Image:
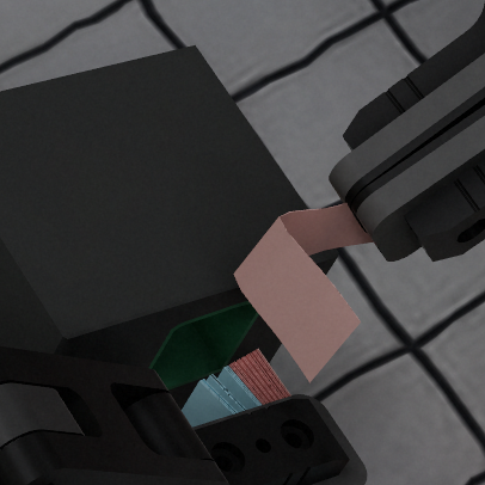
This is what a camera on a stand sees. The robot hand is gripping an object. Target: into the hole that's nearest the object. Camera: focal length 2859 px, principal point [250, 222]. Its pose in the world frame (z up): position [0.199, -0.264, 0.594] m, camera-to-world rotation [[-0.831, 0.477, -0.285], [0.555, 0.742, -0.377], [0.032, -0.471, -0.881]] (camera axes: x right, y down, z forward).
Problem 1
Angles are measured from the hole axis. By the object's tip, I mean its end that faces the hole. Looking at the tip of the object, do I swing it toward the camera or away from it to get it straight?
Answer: Away
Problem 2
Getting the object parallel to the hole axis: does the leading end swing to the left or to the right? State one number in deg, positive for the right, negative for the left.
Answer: 9
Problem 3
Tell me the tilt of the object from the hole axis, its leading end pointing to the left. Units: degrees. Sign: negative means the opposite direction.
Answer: 9
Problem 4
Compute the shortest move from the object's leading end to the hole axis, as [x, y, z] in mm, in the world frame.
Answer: [-3.5, 0.2, -4.9]
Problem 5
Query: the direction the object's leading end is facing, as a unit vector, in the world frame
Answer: [0.14, -0.99, 0.07]
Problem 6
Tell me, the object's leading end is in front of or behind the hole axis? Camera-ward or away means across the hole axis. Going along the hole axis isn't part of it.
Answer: in front
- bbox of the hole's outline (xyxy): [132, 298, 265, 400]
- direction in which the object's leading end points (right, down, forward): [-0.66, -0.70, 0.27]
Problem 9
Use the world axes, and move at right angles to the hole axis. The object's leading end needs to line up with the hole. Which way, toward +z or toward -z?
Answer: -z
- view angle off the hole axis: 69 deg
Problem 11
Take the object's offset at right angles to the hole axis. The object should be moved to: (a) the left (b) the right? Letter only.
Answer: b
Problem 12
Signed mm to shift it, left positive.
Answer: -2 mm
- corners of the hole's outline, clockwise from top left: [177, 325], [265, 298], [219, 372], [132, 400]
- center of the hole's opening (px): [198, 349]
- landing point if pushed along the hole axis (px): [183, 346]
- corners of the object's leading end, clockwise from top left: [200, 378], [255, 345], [221, 399], [167, 432]
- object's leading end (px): [211, 389]
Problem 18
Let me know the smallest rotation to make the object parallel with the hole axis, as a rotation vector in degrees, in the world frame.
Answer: [4, 0, -10]
